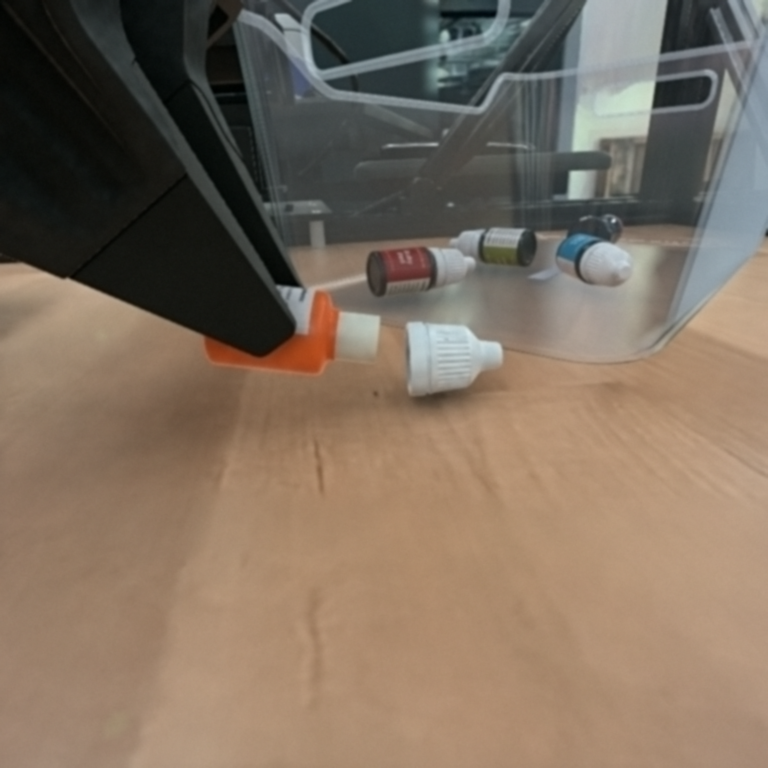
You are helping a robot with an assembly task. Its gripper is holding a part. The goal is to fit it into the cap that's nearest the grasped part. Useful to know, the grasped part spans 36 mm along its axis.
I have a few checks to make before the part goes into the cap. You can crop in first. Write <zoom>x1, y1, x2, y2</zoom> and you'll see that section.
<zoom>220, 250, 430, 460</zoom>
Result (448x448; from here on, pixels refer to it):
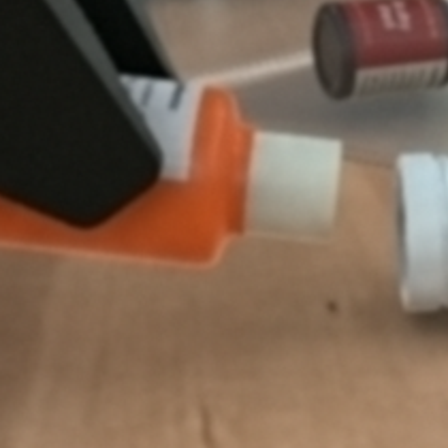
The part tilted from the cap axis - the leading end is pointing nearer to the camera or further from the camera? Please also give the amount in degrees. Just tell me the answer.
further, 1.4°
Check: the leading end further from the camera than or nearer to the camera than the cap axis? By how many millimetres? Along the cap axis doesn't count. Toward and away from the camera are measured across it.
Hard to tell from this view: probably between 16 mm nearer and 2 mm nearer. A closer look or another angle would help.
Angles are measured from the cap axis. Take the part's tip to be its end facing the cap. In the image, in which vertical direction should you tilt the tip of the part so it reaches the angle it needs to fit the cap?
Up
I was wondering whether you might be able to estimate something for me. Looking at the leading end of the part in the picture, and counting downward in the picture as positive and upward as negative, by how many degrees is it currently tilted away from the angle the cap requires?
+9.2°
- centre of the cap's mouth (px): (401, 233)
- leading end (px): (335, 192)
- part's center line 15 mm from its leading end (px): (192, 176)
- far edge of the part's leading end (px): (333, 193)
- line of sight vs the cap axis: 86.1°
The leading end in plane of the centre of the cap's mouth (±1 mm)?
no
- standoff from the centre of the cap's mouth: 7 mm
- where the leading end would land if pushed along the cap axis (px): (402, 189)
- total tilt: 9.3°
